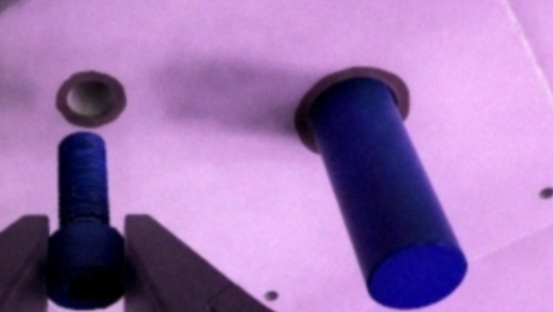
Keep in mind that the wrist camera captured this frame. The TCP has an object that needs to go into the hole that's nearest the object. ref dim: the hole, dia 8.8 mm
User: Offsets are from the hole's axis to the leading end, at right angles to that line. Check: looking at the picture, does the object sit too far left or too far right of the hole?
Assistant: Too far left
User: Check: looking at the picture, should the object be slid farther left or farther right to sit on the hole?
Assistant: Farther right
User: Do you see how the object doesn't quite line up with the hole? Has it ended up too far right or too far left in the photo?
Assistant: It's ended up too far left.
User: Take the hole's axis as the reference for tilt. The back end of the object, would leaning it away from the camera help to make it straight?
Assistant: No
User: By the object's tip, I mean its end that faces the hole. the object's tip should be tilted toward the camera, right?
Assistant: no
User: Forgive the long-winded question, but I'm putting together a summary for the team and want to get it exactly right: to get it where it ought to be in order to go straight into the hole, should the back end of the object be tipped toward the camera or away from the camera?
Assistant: Toward
